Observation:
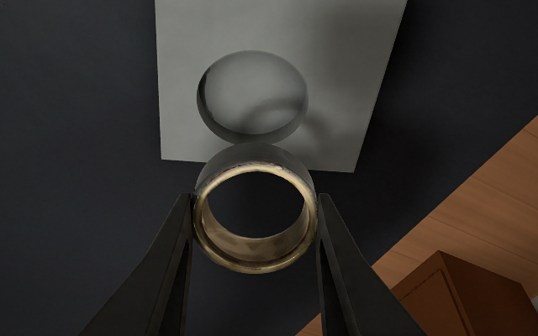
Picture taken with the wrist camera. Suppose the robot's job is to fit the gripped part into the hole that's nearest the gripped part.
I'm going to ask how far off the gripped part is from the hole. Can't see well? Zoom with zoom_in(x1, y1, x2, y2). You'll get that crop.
zoom_in(110, 0, 420, 310)
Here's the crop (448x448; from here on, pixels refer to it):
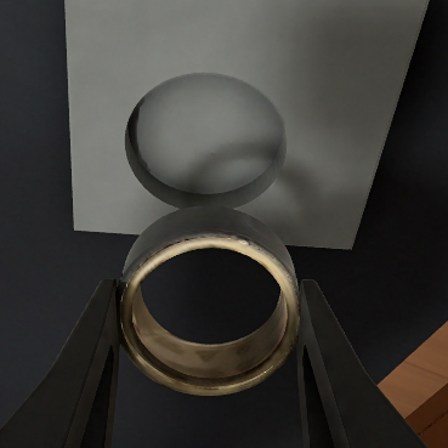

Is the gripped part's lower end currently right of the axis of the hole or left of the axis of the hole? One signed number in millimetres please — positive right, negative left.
0

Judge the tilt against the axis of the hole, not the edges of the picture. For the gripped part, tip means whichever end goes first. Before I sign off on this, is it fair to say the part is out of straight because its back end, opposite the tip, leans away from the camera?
No

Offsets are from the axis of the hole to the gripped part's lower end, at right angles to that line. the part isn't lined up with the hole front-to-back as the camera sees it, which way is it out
back, away from the camera

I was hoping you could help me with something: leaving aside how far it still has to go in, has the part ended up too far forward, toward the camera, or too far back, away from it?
back
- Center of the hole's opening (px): (206, 147)
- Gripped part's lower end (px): (209, 286)
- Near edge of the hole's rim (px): (204, 71)
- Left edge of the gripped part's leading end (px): (122, 287)
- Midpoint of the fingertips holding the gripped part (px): (208, 292)
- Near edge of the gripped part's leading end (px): (208, 204)
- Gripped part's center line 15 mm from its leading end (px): (209, 314)
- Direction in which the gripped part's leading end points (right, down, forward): [-0.02, -0.39, 0.92]
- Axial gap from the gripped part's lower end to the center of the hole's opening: 40 mm
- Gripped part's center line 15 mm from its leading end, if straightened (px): (210, 328)
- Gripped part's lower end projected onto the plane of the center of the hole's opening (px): (208, 196)
